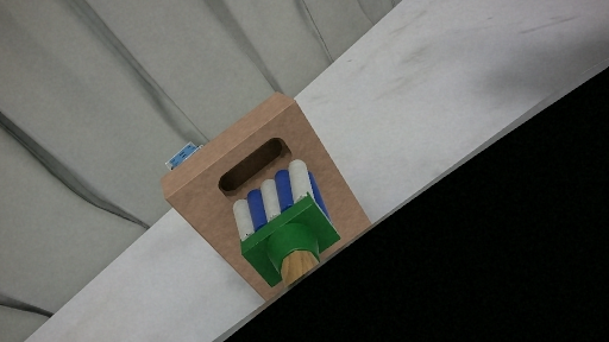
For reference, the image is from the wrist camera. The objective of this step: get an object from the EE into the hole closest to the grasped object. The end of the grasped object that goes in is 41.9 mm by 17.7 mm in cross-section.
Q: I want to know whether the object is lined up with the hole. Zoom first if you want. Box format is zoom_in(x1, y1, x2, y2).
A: zoom_in(180, 70, 450, 340)
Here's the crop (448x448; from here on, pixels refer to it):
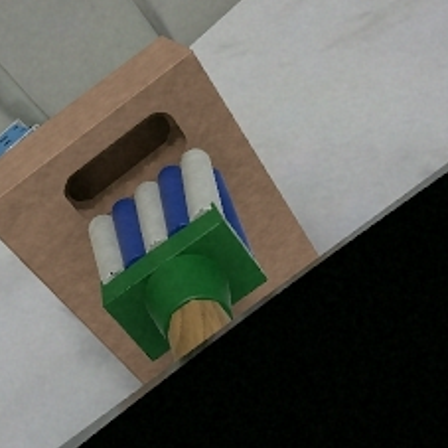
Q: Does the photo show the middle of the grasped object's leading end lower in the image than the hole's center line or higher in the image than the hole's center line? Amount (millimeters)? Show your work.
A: Leading end at x=155, y=203, hole at x=126, y=166
Gap along the axis ≈ 26.4 mm
Pushed straight in, it lands at x=129, y=172
Its miss has a component of 7.0 px down in the image
Scale that way ≈ 2.82 px/mm
Offset = 7.0 / 2.82 = 2.5 mm
Answer: 2.5 mm lower
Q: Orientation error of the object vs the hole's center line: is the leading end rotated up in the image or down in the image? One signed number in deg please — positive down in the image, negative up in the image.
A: 2
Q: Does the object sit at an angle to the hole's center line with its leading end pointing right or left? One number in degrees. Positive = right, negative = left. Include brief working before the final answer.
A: Leading end at x=155, y=203
50 mm back along its center line: x=184, y=285
If it were straight, that would be at x=227, y=286
The difference has a component of 41.8 px left
At about 4.16 px/mm, that's 41.8 / 4.16 = 10.0 mm
Its tail end leans asin(10.0 / 50) = 12° that way, so its leading end points right
Answer: 12
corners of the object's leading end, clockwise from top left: x=82, y=225, x=198, y=141, x=227, y=182, x=114, y=262
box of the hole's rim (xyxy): [65, 112, 185, 218]
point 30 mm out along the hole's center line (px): x=157, y=200
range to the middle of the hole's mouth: 21.3 cm
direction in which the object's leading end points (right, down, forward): [-0.20, -0.32, 0.93]
